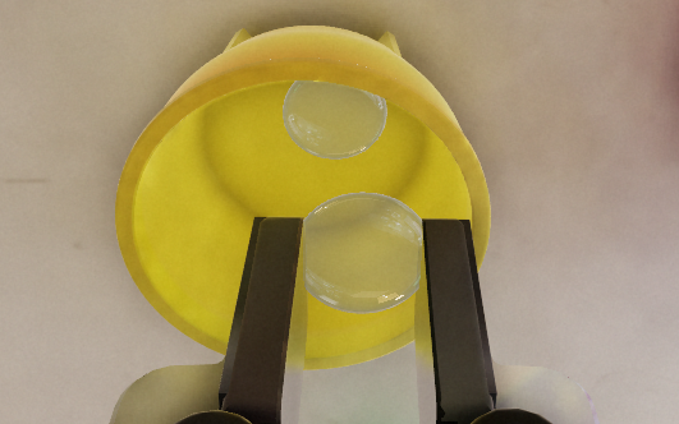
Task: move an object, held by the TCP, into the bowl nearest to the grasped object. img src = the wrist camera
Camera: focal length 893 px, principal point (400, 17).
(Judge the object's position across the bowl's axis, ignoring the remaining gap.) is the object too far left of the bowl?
no
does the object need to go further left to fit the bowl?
yes
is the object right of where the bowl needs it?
yes
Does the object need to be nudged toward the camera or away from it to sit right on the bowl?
Away from it
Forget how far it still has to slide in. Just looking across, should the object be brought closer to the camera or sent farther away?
farther away
